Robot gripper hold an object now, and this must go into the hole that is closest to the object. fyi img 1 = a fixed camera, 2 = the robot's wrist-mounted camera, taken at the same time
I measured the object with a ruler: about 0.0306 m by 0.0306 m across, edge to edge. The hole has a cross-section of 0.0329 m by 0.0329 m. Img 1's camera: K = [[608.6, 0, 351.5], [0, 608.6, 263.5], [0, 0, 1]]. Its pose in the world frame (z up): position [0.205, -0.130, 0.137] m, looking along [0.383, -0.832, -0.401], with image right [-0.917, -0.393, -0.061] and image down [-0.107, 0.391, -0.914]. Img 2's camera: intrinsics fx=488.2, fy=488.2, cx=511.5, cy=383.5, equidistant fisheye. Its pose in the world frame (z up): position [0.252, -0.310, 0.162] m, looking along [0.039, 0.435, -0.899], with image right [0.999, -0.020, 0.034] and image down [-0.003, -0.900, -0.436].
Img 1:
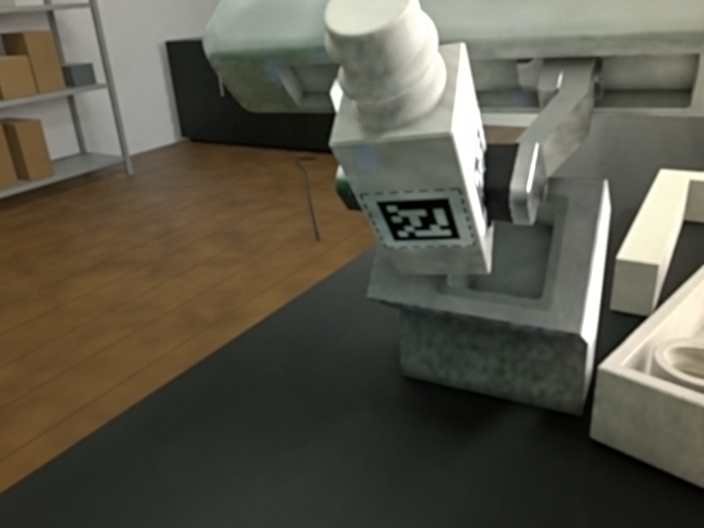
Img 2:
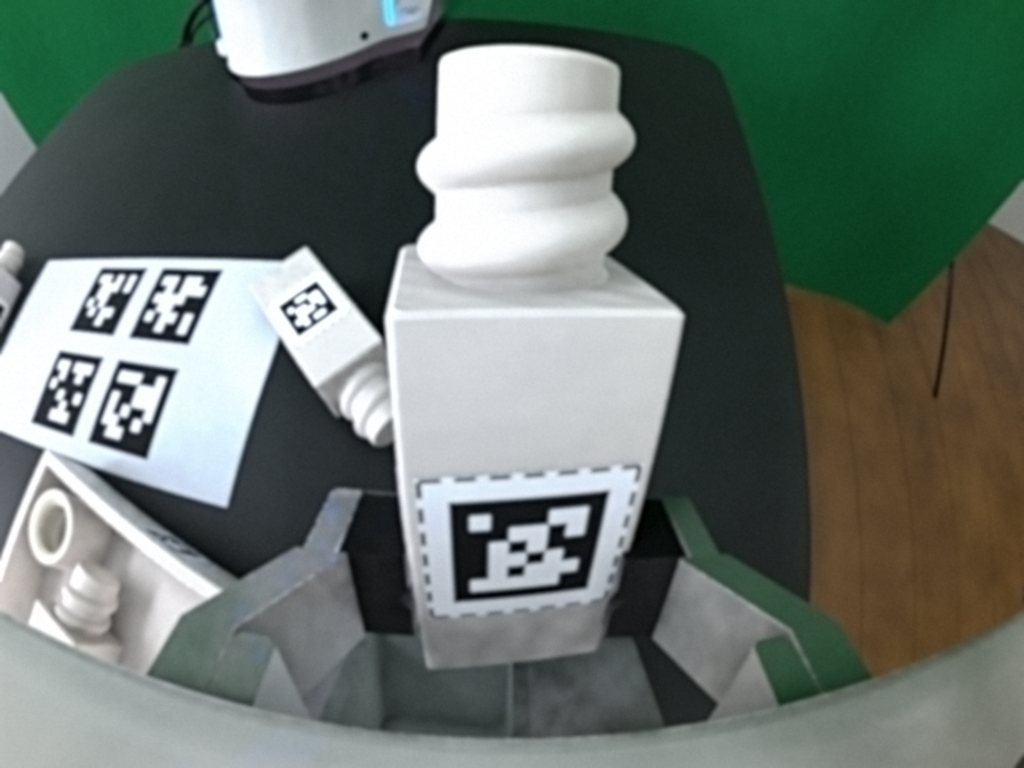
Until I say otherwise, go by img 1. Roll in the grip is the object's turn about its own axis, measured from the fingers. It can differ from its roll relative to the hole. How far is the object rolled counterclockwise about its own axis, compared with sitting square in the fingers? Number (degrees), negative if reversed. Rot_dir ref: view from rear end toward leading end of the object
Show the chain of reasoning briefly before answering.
Across its leading end, its midline runs from (400, 236) to (492, 233)
Square in the fingers, that would run from (401, 231) to (491, 239)
So it's rolled about 8° counterclockwise
Answer: 8
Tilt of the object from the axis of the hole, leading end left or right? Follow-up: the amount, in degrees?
Left, 5°
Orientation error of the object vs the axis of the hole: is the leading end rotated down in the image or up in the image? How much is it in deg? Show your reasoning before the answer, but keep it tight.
Leading end at (445, 235)
50 mm back along its center line: (409, 127)
If it were straight, that would be at (390, 189)
The difference has a component of 63.3 px up in the image
At about 3.74 px/mm, that's 63.3 / 3.74 = 16.9 mm
Its rear end leans asin(16.9 / 50) = 20° that way, so its leading end points down in the image
Answer: Down, 20°
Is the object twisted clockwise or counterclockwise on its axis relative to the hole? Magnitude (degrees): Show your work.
Across its leading end, its midline runs from (400, 236) to (492, 233)
Matched to the hole, that would run from (402, 230) to (491, 240)
So it's rolled about 10° counterclockwise
Answer: Counterclockwise, 10°
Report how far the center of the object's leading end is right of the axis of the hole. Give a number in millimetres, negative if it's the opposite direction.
-13.6
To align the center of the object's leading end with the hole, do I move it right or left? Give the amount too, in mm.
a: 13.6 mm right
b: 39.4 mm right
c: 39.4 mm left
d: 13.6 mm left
a
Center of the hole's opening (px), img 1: (500, 245)
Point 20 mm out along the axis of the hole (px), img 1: (488, 232)
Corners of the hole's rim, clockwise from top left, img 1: (462, 196), (557, 204), (541, 300), (445, 285)
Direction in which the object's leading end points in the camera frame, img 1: [0.31, 0.51, 0.80]
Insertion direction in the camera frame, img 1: [0.41, 0.19, 0.89]
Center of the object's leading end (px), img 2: (501, 598)
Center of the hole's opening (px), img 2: (433, 679)
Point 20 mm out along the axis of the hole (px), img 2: (431, 604)
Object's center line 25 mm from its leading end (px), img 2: (506, 504)
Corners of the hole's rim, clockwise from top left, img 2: (374, 627), (511, 639), (512, 742), (335, 722)
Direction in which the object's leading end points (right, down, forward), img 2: [-0.05, 0.88, 0.47]
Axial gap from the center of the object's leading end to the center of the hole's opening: 20.9 mm
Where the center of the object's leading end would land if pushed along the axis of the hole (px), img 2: (497, 676)
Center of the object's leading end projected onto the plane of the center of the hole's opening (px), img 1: (461, 248)
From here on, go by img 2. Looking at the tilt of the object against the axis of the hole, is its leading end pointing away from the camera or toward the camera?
Away
